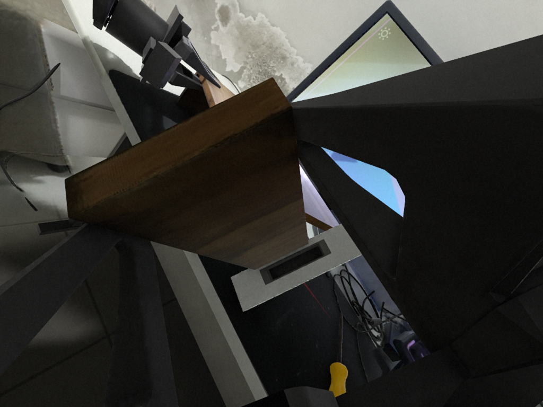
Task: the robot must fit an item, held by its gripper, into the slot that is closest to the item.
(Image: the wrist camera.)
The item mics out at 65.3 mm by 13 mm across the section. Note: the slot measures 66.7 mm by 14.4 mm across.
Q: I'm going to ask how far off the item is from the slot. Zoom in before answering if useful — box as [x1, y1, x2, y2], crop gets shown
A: [170, 130, 370, 330]
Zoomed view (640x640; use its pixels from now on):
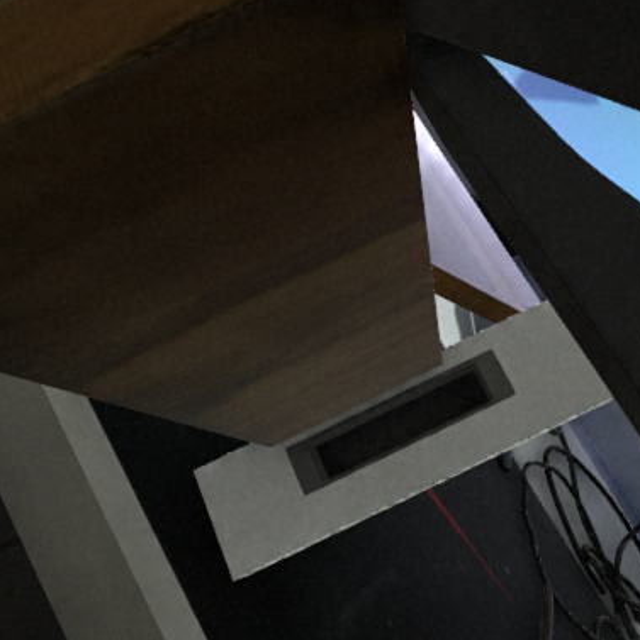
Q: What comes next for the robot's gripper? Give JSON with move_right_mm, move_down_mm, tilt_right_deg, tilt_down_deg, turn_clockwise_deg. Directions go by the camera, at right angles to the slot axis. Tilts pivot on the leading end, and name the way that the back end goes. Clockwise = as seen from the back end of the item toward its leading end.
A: {"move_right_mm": 15.9, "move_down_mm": 10.0, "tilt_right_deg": 0, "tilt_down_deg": 1, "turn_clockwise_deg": 0}
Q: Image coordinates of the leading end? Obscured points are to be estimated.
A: (348, 388)
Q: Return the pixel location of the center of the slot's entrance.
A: (399, 421)
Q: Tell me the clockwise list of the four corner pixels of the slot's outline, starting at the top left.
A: (305, 443), (474, 361), (494, 399), (322, 482)
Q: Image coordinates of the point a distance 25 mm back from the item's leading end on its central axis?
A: (337, 377)
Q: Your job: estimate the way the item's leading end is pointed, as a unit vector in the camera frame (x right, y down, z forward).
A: [0.17, 0.33, 0.93]
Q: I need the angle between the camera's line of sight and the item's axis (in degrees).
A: 11
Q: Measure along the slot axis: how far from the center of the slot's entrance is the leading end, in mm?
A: Unclear when looking along the axis: about 0 to 21 mm. A side view would settle it.
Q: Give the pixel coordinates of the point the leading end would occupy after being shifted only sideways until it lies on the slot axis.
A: (396, 418)
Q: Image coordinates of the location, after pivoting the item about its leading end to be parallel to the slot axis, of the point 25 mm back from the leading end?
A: (337, 378)
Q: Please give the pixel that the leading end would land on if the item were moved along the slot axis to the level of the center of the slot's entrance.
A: (353, 393)
